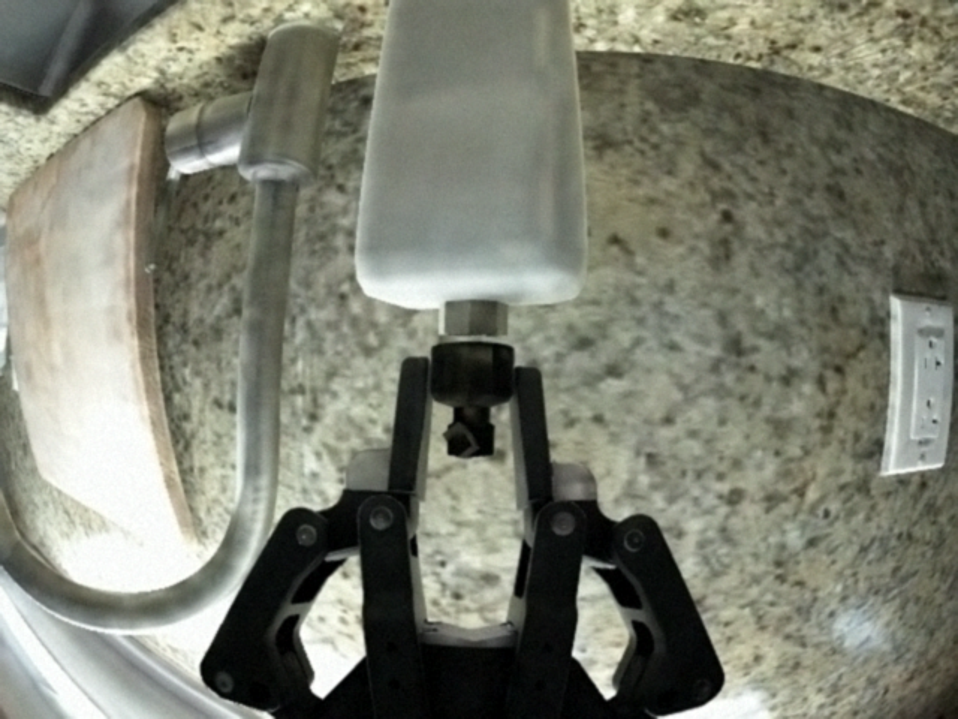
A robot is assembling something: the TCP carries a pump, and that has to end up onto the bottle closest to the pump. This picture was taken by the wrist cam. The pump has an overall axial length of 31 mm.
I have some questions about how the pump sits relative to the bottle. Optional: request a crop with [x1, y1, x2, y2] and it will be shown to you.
[370, 270, 590, 490]
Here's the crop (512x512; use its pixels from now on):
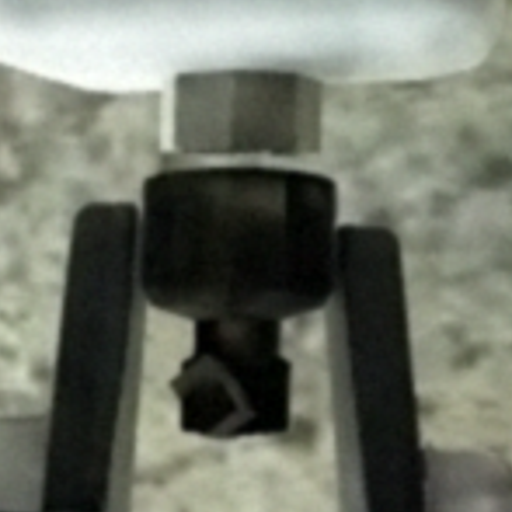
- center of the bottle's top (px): x=239, y=152
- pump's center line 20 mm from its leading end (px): x=236, y=347
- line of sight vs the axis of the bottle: 88°
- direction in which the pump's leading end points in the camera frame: [0.03, -1.00, 0.10]
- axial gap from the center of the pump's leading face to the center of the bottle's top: 3.6 mm
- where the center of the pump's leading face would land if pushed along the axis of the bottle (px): x=241, y=151
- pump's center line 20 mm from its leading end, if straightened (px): x=236, y=345

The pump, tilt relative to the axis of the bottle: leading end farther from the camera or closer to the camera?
farther
